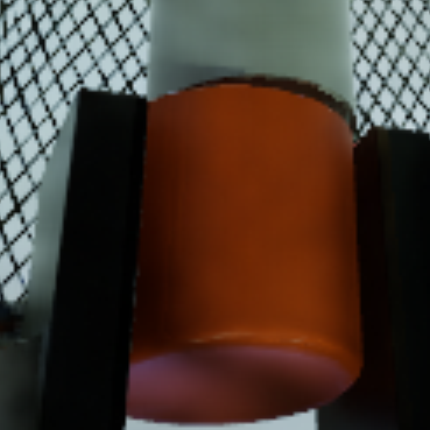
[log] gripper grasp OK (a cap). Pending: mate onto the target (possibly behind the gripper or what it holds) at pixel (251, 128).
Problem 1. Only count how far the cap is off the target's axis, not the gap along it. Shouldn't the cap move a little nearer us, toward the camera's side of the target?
No

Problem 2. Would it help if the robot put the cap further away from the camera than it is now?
Yes

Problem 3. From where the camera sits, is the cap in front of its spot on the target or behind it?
in front

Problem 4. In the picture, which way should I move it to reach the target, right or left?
right

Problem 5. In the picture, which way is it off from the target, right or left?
left

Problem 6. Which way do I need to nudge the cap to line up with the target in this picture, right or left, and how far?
Right, 2 mm
